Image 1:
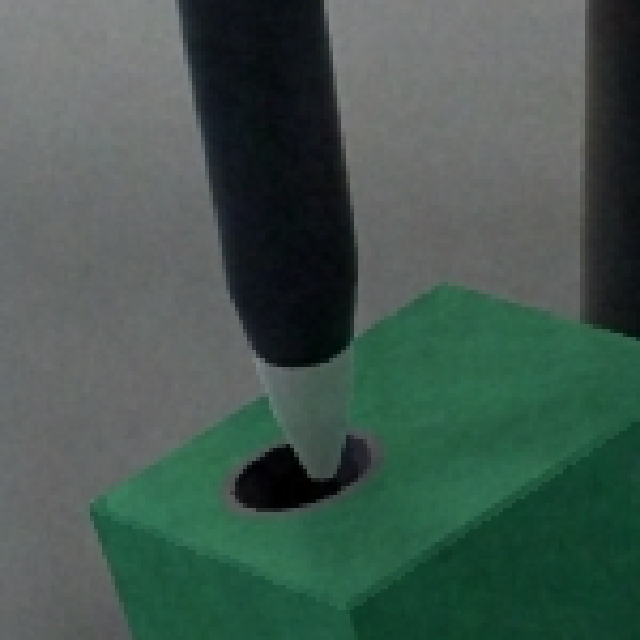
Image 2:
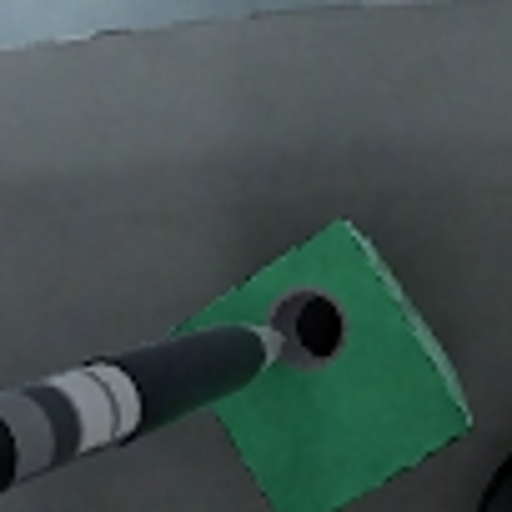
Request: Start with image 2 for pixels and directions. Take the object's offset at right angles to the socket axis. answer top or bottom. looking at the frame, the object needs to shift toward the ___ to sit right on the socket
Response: top
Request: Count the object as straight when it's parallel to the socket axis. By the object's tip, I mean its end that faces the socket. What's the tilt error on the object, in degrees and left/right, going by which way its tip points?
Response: 14° right
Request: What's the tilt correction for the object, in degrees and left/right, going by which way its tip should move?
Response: 14° left
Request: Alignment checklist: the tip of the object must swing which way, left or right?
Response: left
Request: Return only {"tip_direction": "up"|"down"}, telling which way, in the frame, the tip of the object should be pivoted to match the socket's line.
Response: {"tip_direction": "down"}
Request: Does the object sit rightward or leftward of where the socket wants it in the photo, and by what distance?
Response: Leftward, 4.5 mm
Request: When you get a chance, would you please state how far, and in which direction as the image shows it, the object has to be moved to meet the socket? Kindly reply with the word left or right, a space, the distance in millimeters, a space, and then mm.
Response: right 4.5 mm
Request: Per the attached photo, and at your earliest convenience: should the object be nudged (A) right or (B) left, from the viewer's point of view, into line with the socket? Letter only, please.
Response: A
